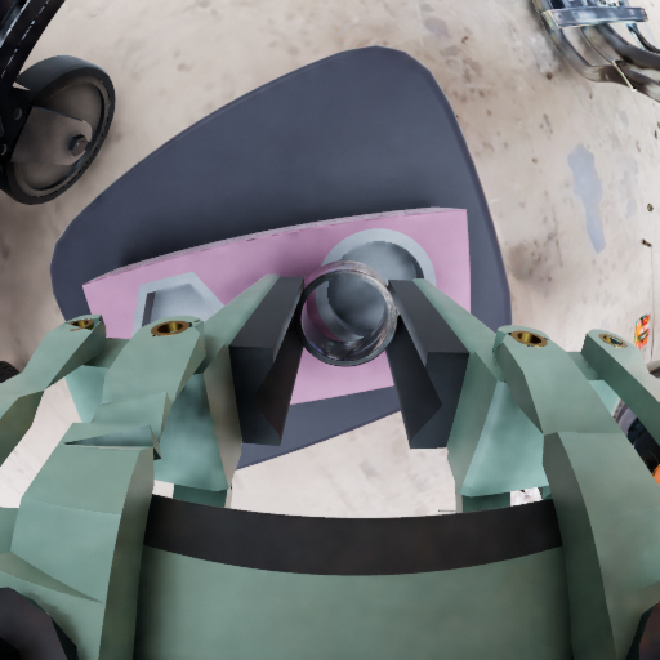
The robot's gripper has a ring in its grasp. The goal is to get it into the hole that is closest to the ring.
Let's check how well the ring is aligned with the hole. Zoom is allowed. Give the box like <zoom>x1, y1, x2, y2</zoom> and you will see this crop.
<zoom>150, 140, 440, 430</zoom>
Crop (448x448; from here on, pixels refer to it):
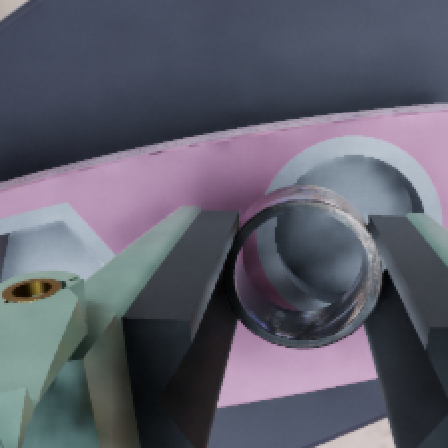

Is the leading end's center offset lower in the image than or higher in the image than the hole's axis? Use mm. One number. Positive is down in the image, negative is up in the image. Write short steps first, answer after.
Leading end at [302, 254], hole at [353, 233]
Gap along the axis ≈ 3.8 mm
Pushed straight in, it lands at [300, 249]
Its miss has a component of 15.5 px down in the image
Scale that way ≈ 4.48 px/mm
Offset = 15.5 / 4.48 = 3.5 mm
Final answer: +3.5

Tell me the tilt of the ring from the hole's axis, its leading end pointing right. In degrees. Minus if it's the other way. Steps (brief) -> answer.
Leading end at [302, 254]
10 mm back along its center line: [303, 271]
If it were straight, that would be at [309, 270]
The difference has a component of 6.7 px left
At about 5.24 px/mm, that's 6.7 / 5.24 = 1.3 mm
Its rear end leans asin(1.3 / 10) = 7° that way, so its leading end points right
Final answer: +7
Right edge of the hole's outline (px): [425, 232]
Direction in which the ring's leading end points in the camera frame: [0.04, -0.37, 0.93]
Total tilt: 7 degrees
